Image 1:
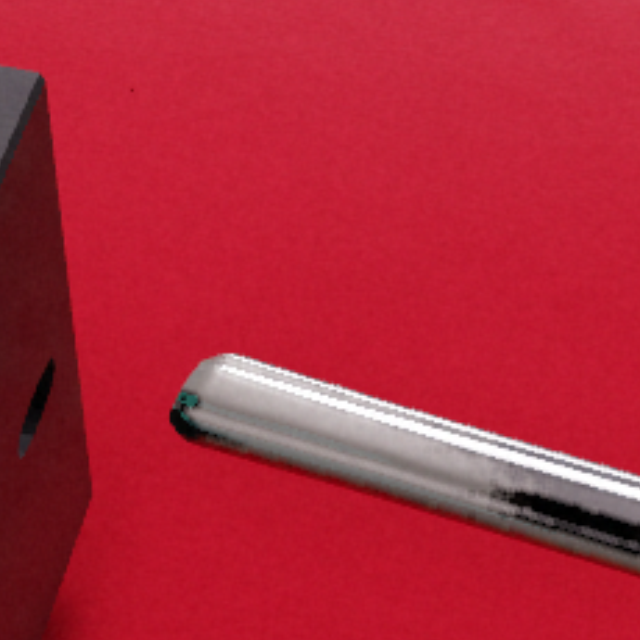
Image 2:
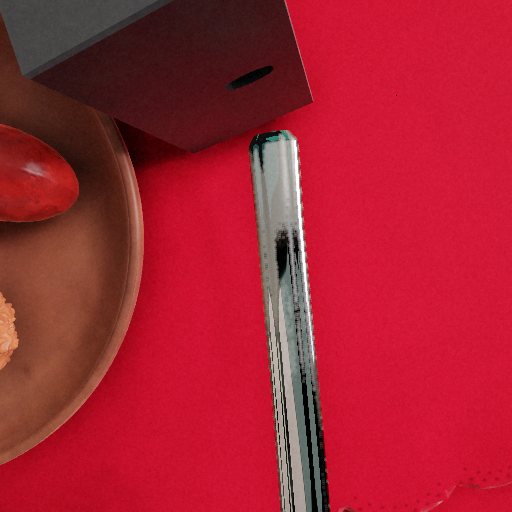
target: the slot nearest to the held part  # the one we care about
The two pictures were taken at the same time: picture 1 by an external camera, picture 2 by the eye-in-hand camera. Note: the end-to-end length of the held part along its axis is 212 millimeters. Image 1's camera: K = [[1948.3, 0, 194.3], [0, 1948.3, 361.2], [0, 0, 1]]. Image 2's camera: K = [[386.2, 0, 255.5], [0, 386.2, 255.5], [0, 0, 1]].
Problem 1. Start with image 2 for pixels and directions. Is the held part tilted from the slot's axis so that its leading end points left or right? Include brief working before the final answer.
Leading end at [272, 134]
50 mm back along its center line: [290, 380]
If it were straight, that would be at [350, 362]
The difference has a component of 60.0 px left
At about 4.97 px/mm, that's 60.0 / 4.97 = 12.1 mm
Its rear end leans asin(12.1 / 50) = 14° that way, so its leading end points right
So: right
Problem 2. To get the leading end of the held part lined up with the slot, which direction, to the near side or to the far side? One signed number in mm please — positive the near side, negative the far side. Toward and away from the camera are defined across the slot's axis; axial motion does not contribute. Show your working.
Image 2: leading end at [272, 134], slot at [249, 78]
Image 1: leading end at [188, 390], slot at [36, 407]
Let g be the gap along the axis, d the offset away from image 2's camera, and s the offset to the right in image 2
s ≈ 0.8 mm
In image 2 it looks 11.5 mm out along the axis: 0.92 g + 0.4 d = 11.5
In image 1 it looks -4.5 mm across the axis (down is positive): 0.64 d - 0.77 s = -4.5
Solving: g = 15.1 mm, d = -6.1 mm
So: -6.1
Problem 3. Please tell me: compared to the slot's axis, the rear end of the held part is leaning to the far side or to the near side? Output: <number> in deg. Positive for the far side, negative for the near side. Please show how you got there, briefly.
If it were straight, the held part would be seen about 74° from end-on
It's seen about 67° from end-on
Its rear end leans 74 - 67 = 7° to the near side, so its leading end points to the far side
So: -7
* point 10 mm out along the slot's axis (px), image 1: [134, 427]
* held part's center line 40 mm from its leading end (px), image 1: [590, 516]
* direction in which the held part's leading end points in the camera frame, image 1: [-0.87, -0.27, 0.42]
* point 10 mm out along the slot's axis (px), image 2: [263, 120]
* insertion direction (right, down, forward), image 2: [-0.32, -0.95, 0.00]
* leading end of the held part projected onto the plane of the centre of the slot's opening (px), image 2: [248, 64]
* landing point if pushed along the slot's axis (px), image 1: [36, 359]
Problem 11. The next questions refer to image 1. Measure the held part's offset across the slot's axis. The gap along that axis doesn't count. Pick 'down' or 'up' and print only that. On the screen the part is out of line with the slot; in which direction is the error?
up
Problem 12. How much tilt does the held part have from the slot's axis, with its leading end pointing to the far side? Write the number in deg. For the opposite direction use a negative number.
15
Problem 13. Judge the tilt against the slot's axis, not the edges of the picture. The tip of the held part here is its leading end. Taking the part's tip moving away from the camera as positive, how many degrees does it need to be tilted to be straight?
-15°
